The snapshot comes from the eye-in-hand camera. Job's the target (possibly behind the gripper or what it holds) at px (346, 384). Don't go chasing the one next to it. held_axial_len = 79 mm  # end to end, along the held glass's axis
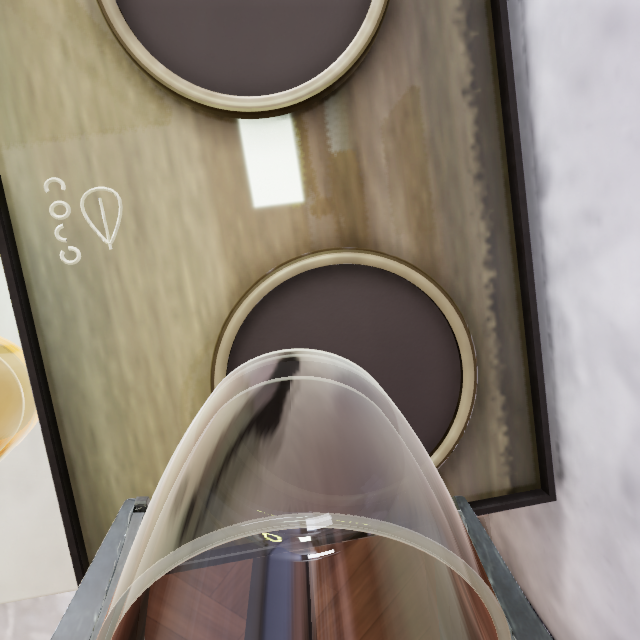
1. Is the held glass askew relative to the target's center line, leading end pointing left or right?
Right
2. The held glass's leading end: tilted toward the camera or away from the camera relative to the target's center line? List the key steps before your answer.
If it were straight, the held glass would be seen about 22° from end-on
It's seen about 32° from end-on
Its tail end leans 32 - 22 = 10° away from the camera, so its leading end points toward the camera
So: Toward
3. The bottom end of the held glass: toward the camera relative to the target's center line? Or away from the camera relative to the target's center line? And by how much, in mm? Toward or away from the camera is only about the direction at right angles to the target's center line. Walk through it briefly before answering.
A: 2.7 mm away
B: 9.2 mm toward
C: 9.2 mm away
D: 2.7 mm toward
Leading end at (298, 437), target at (346, 384)
Gap along the axis ≈ 14.5 mm
Pushed straight in, it lands at (297, 421)
Its miss has a component of 25.7 px away from the camera
Scale that way ≈ 2.79 px/mm
Offset = 25.7 / 2.79 = 9.2 mm
So: C
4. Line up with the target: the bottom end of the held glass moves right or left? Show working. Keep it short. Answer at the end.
Leading end at (298, 437), target at (346, 384)
Gap along the axis ≈ 14.5 mm
Pushed straight in, it lands at (297, 421)
Its miss has a component of 55.7 px left
Scale that way ≈ 2.9 px/mm
Offset = 55.7 / 2.9 = 19.2 mm
So: Right
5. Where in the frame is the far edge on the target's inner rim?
(369, 495)
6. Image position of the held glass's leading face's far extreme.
(318, 515)
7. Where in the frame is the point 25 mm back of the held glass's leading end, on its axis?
(300, 487)
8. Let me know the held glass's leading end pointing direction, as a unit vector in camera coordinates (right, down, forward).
[-0.06, -0.32, 0.95]
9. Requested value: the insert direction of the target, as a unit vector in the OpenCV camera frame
[-0.06, -0.15, 0.99]
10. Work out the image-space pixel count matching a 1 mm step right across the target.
2.9
